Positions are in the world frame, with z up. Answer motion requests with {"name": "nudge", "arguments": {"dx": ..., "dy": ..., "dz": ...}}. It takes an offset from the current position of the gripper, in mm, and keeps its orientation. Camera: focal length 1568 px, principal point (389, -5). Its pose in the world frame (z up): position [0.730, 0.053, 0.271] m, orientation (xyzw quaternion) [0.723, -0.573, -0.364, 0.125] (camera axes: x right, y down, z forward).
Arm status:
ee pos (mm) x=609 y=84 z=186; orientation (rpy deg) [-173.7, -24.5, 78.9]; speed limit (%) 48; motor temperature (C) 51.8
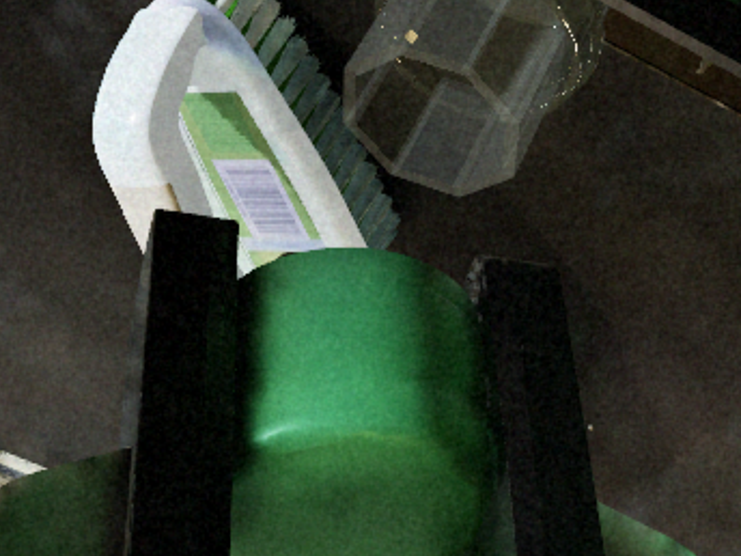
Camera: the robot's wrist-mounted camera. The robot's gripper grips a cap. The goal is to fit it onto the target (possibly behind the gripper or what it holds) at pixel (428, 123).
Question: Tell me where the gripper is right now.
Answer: x=609 y=84 z=186

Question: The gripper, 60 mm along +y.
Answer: {"name": "nudge", "arguments": {"dx": 0, "dy": 60, "dz": 0}}

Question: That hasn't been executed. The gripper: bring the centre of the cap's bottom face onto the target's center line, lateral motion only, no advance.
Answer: {"name": "nudge", "arguments": {"dx": 3, "dy": 2, "dz": 0}}
